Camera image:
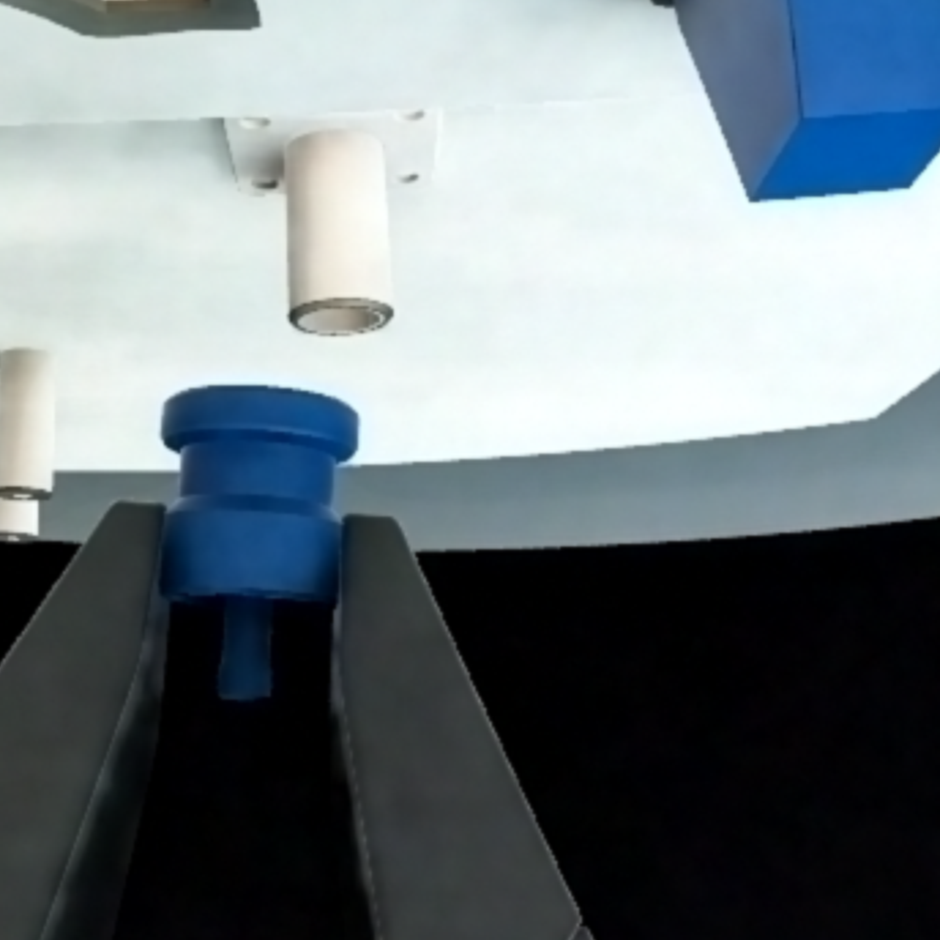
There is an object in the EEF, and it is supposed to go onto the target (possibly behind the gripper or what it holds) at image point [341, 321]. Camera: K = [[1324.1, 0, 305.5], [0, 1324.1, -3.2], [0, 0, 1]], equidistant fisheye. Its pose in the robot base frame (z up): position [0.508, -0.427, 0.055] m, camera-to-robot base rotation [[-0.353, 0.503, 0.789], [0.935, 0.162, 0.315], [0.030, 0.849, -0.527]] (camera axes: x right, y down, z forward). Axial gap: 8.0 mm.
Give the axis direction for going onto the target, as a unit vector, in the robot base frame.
[0.00, 0.00, -1.00]

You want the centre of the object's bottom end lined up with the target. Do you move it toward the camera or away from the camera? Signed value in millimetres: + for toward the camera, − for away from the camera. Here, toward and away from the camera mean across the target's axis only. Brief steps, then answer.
Leading end at [261, 407], target at [341, 321]
Gap along the axis ≈ 8.0 mm
Pushed straight on, it lands at [259, 307]
Its miss has a component of 16.3 px toward the camera
Scale that way ≈ 3.95 px/mm
Offset = 16.3 / 3.95 = 4.1 mm
Final answer: -4.1

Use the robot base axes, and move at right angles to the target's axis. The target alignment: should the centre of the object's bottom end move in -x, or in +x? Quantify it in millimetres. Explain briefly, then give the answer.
Move right ≈ 6.3 mm, along [-0.36, 0.93, 0.00]
Move away from the camera ≈ 4.1 mm, along [0.93, 0.36, 0.00]
x: 6.3 × -0.36 + 4.1 × 0.93 = 1.5 mm
Final answer: +x, 1.5 mm

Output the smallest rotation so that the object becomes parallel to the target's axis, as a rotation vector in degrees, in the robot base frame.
[-4, -1, 0]

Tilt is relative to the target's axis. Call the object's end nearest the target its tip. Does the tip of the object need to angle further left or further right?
Further left

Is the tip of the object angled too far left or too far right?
Too far right

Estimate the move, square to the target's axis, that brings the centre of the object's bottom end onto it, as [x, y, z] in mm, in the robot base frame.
[1.6, 7.4, 0.0]

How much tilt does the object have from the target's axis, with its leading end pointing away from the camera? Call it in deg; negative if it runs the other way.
0

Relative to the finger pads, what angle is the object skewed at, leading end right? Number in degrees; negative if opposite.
0
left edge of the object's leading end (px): [163, 401]
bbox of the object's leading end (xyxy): [162, 381, 359, 430]
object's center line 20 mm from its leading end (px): [244, 673]
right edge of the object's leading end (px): [360, 411]
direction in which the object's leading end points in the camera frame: [0.05, -0.85, 0.53]
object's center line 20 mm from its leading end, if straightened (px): [267, 673]
